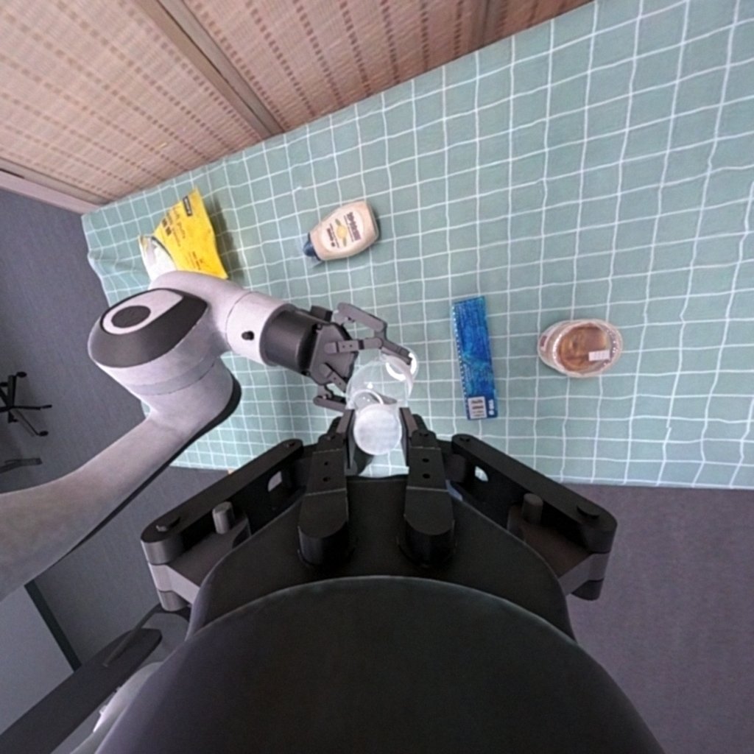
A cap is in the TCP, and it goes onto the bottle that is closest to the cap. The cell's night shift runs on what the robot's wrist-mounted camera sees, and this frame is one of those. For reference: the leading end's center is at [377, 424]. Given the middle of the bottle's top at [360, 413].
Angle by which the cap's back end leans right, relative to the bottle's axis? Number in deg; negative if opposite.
15

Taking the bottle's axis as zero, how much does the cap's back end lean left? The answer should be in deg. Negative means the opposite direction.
-15

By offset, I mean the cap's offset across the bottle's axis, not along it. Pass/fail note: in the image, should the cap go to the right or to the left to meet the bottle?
To the left

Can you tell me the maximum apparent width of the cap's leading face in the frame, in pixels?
45 px

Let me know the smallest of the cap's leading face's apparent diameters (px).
43 px

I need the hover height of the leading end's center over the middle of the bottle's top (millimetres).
19.4 mm

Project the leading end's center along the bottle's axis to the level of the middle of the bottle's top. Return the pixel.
[383, 414]

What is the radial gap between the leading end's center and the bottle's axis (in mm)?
18.2 mm
